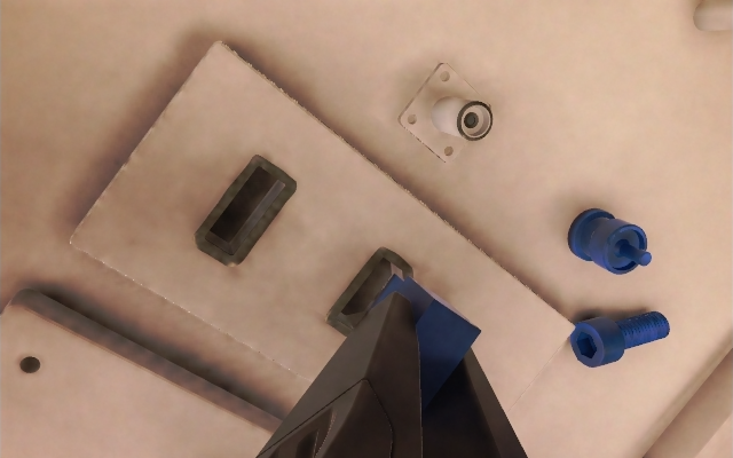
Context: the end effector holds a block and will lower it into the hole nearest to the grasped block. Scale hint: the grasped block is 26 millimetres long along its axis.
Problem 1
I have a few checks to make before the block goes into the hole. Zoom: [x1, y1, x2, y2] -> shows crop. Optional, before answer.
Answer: [260, 230, 450, 420]
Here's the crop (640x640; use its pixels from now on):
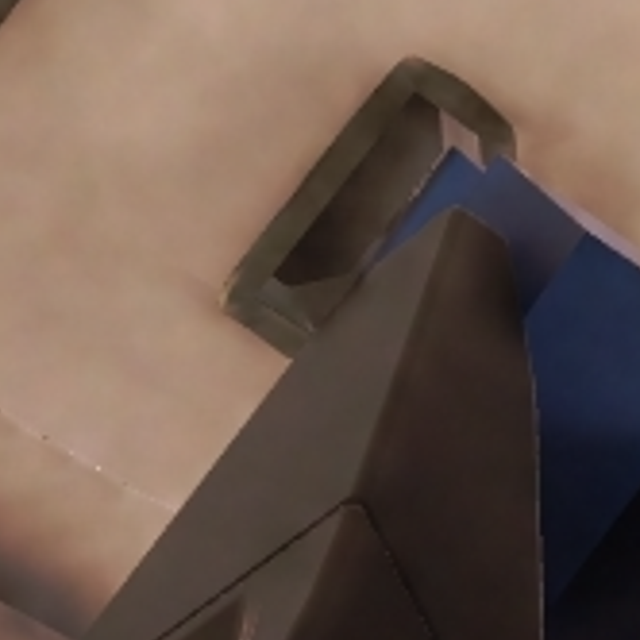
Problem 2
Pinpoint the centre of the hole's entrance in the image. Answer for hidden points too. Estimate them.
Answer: [385, 229]
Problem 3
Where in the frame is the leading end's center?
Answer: [427, 285]
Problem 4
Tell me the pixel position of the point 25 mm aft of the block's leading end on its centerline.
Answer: [553, 437]
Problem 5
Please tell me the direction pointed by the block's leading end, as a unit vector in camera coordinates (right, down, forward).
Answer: [-0.24, -0.19, 0.95]
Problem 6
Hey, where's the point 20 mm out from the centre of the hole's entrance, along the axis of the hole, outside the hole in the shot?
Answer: [482, 355]
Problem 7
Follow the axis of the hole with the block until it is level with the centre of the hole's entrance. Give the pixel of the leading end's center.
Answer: [390, 237]
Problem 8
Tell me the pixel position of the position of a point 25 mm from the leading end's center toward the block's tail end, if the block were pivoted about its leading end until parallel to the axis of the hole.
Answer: [570, 471]
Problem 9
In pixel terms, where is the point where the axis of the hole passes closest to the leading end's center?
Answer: [422, 277]
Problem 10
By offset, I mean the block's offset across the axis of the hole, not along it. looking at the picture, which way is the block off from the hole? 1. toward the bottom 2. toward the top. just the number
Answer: 1
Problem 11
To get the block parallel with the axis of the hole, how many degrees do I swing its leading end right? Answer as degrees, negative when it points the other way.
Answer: -2.3
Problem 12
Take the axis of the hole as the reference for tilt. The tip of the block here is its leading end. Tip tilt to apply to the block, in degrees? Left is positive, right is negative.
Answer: +2.3°
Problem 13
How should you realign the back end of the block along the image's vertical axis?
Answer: Tilt it down
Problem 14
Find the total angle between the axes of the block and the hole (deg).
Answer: 5.6°
